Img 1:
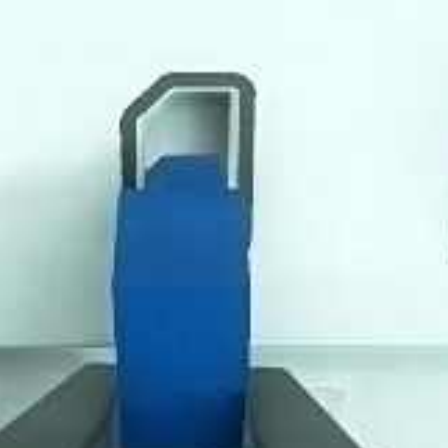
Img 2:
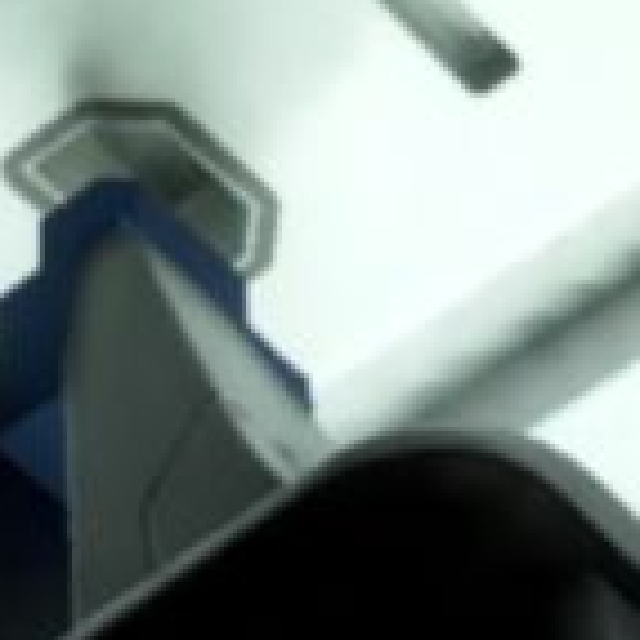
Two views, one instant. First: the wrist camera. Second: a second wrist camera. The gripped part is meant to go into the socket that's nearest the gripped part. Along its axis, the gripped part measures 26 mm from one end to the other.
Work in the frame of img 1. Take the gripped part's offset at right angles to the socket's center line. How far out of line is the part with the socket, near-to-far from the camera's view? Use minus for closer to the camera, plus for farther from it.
+1.8 mm
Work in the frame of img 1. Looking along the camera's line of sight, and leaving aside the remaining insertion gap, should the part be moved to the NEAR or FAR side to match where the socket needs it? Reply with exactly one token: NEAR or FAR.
NEAR
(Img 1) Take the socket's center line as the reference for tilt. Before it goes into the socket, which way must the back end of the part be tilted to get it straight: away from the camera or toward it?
The back end must be tilted 4° toward the camera.
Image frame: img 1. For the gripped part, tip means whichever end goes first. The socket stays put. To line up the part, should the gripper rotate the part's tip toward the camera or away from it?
Rotate the tip 4° away from the camera.
